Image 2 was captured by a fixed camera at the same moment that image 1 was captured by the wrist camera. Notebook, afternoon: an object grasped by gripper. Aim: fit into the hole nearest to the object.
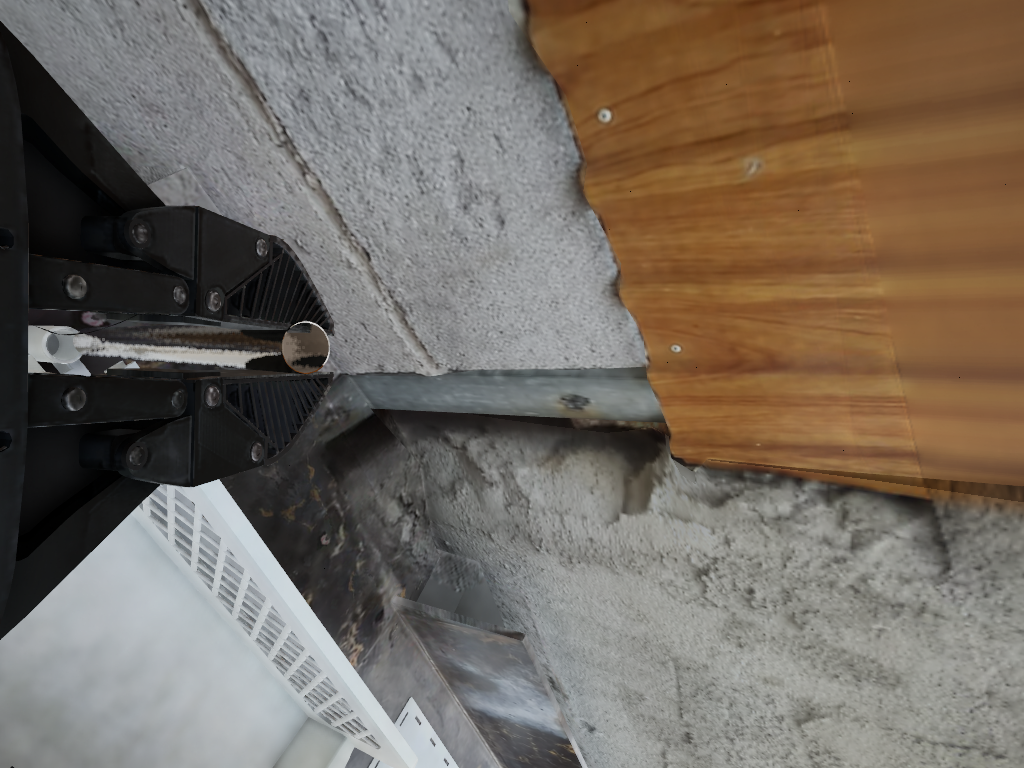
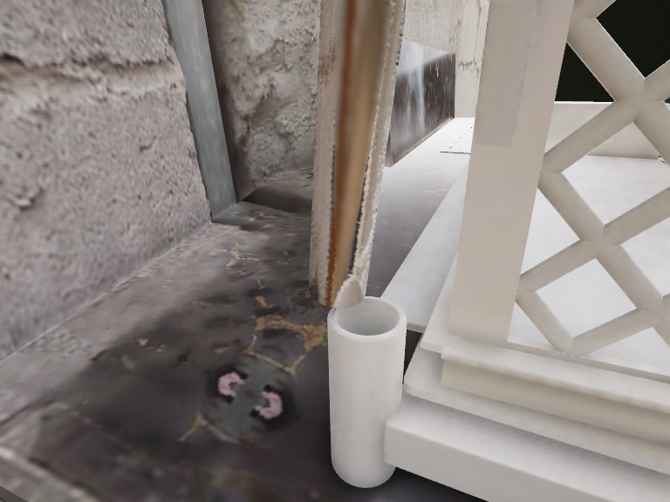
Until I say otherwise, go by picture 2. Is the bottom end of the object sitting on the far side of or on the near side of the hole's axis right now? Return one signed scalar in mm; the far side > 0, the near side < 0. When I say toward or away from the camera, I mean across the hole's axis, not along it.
7.9
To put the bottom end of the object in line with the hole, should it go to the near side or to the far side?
Near side
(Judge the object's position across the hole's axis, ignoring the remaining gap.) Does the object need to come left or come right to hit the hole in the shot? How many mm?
Right, 7.9 mm
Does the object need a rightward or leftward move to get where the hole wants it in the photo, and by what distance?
Rightward, 7.9 mm
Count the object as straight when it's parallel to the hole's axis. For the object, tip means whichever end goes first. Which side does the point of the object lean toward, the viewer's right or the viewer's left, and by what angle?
The viewer's left, 5°
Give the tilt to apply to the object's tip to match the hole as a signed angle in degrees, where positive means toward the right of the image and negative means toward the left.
+5°
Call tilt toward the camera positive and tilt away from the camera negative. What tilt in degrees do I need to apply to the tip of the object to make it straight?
+8°
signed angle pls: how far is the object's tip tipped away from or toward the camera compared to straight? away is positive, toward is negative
+8°
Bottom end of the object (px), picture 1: [90, 341]
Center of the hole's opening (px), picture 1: [64, 344]
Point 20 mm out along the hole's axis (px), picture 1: [81, 345]
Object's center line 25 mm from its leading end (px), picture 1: [103, 342]
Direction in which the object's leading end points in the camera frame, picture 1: [-0.75, -0.06, 0.65]
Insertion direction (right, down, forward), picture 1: [-0.86, -0.06, 0.51]
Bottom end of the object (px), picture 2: [337, 289]
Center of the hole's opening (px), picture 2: [367, 315]
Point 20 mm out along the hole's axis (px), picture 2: [368, 244]
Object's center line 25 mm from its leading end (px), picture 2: [344, 207]
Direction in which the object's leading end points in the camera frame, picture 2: [-0.07, 0.84, 0.54]
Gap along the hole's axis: 3.2 mm
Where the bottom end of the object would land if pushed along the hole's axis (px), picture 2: [337, 299]
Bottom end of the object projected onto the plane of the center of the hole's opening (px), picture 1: [87, 341]
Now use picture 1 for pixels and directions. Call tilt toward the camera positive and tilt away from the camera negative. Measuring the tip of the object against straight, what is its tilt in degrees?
-10°
